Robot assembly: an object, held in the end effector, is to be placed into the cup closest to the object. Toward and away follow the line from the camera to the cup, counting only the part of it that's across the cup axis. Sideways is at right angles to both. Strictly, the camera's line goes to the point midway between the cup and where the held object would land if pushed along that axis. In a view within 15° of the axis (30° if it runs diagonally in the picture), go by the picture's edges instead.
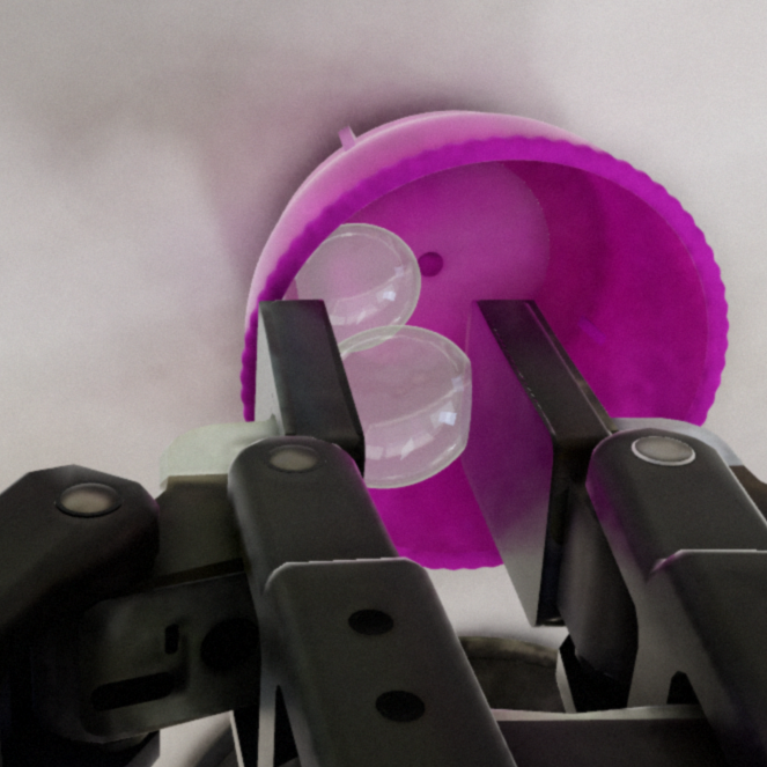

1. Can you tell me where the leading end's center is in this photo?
(386, 399)
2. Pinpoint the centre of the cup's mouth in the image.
(485, 374)
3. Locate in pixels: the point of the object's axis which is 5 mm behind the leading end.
(393, 417)
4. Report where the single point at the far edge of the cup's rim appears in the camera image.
(554, 539)
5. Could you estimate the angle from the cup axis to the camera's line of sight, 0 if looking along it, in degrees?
32 degrees
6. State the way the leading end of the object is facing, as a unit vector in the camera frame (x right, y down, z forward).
[-0.02, -0.43, 0.90]
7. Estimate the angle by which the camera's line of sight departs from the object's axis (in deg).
28 degrees
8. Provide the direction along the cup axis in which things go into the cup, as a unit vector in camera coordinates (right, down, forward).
[-0.04, -0.48, 0.88]
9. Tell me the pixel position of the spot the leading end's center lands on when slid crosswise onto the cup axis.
(489, 381)
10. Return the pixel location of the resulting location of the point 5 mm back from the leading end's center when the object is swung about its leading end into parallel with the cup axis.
(394, 419)
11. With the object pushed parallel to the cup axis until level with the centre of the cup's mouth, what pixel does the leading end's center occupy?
(384, 391)
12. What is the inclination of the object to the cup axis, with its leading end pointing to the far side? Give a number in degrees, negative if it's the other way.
4
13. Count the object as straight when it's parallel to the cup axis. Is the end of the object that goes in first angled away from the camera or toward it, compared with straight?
away
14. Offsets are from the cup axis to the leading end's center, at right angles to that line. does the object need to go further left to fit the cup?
no
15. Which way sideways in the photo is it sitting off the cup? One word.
left
